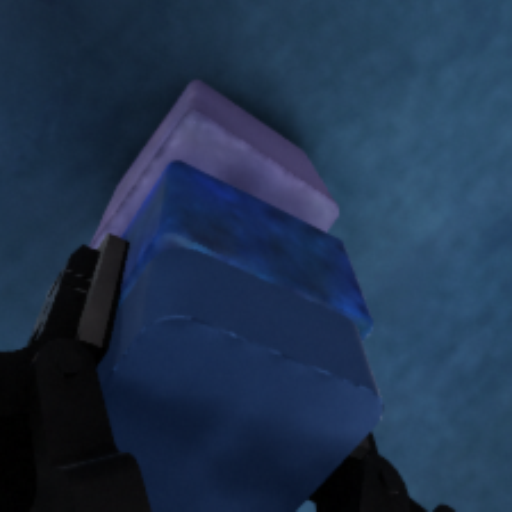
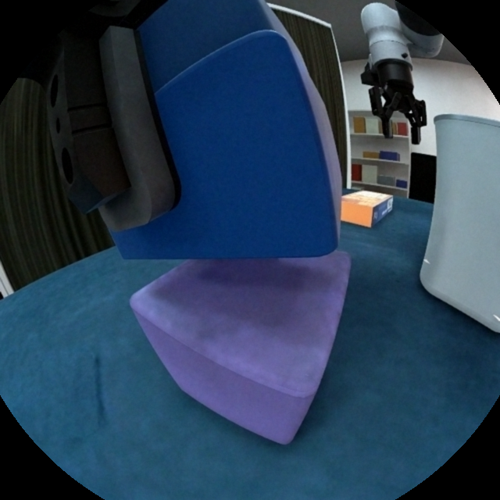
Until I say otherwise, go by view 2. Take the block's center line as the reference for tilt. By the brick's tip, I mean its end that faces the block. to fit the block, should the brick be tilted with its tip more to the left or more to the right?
left
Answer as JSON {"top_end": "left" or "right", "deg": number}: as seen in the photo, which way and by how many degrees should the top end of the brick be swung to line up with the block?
{"top_end": "right", "deg": 11}
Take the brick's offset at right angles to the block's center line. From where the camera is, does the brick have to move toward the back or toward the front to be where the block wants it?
front
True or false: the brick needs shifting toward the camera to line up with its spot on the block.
True
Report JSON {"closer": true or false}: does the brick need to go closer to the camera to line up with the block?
{"closer": true}
